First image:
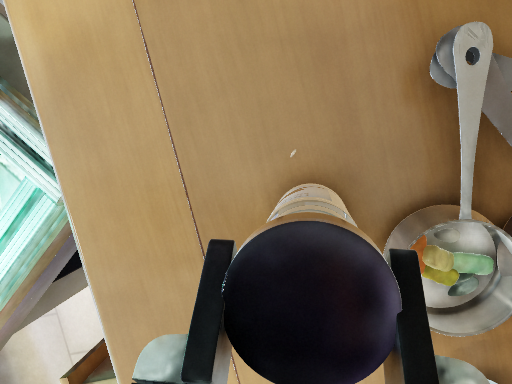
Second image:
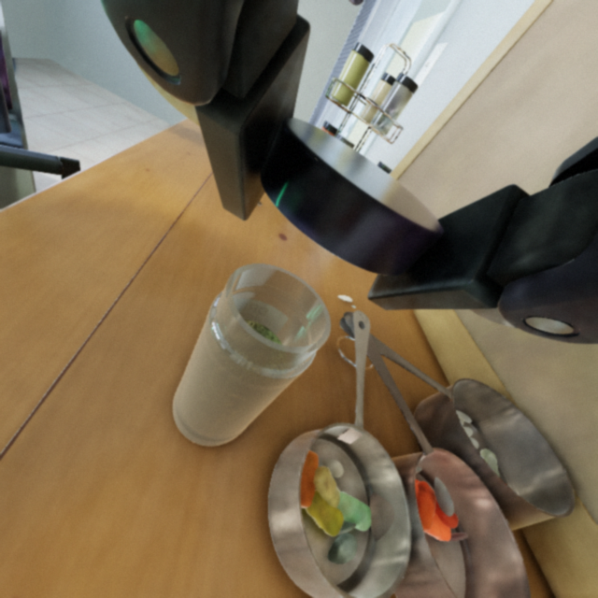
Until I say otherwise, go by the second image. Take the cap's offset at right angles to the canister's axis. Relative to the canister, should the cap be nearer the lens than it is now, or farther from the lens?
Nearer
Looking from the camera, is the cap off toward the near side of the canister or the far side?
Far side
